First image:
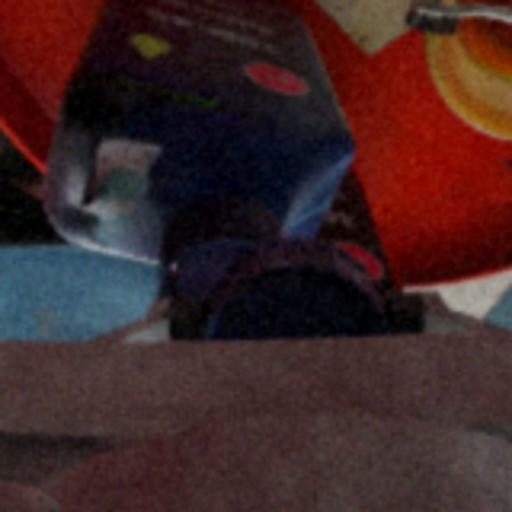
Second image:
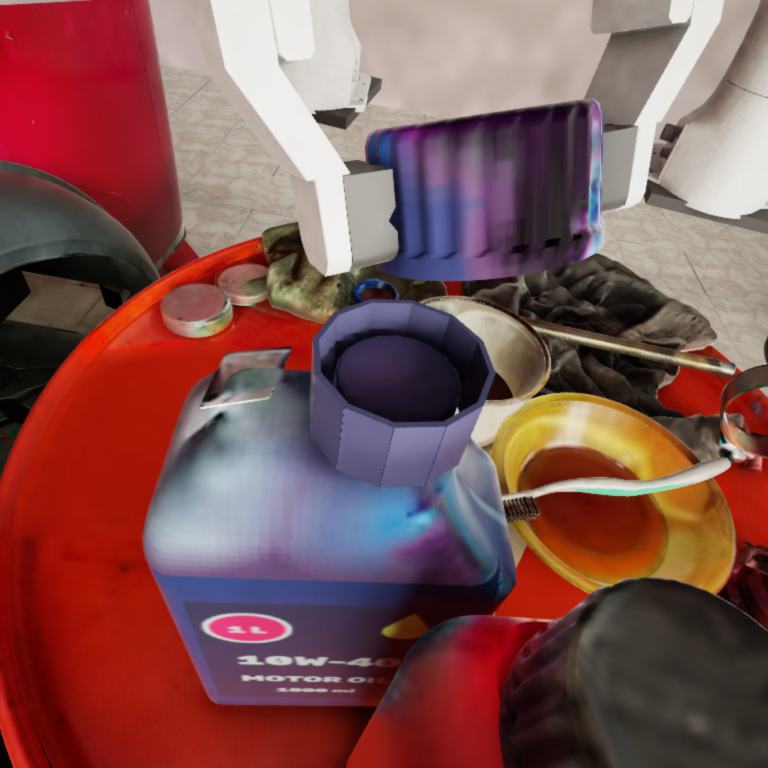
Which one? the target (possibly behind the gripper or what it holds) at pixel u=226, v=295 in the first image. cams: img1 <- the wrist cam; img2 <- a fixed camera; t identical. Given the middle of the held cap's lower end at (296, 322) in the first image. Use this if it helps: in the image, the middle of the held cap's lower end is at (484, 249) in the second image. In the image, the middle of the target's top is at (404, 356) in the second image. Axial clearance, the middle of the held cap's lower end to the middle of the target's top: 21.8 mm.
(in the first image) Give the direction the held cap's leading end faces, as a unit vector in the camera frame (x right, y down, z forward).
[-0.01, -0.16, 0.99]
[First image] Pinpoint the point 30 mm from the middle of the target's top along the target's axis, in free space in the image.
(232, 366)
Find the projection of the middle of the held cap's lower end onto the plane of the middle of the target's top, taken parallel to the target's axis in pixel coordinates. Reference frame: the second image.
(460, 324)
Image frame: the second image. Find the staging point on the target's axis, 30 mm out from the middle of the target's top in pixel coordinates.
(430, 241)
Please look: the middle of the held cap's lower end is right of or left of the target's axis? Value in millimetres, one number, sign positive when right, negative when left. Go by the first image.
19.0
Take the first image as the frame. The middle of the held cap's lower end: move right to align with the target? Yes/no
No
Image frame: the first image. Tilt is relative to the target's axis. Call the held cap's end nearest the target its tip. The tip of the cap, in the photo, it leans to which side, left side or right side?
right
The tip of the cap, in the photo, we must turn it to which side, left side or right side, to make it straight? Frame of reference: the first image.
left
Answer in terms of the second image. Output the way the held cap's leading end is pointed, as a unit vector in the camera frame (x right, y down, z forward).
[0.13, 0.89, 0.44]
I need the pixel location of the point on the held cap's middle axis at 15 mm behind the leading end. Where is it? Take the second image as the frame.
(480, 176)
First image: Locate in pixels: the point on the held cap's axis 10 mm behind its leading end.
(297, 334)
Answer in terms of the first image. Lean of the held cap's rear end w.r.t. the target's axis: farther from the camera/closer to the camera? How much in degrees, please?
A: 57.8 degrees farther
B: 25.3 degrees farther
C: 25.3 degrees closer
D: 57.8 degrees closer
C
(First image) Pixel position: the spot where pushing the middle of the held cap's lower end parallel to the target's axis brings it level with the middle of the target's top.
(288, 273)
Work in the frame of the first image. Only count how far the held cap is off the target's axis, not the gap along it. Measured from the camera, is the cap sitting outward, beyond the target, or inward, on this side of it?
Inward
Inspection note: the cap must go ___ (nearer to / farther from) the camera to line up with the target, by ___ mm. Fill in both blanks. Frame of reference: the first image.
Farther from, 5.8 mm
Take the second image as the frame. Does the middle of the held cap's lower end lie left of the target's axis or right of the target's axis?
Right
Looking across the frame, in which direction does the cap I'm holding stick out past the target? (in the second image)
To the right.
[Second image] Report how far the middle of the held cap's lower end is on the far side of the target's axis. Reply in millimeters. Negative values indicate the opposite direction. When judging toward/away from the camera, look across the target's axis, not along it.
16.6
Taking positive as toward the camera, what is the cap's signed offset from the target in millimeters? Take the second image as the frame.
-16.6 mm
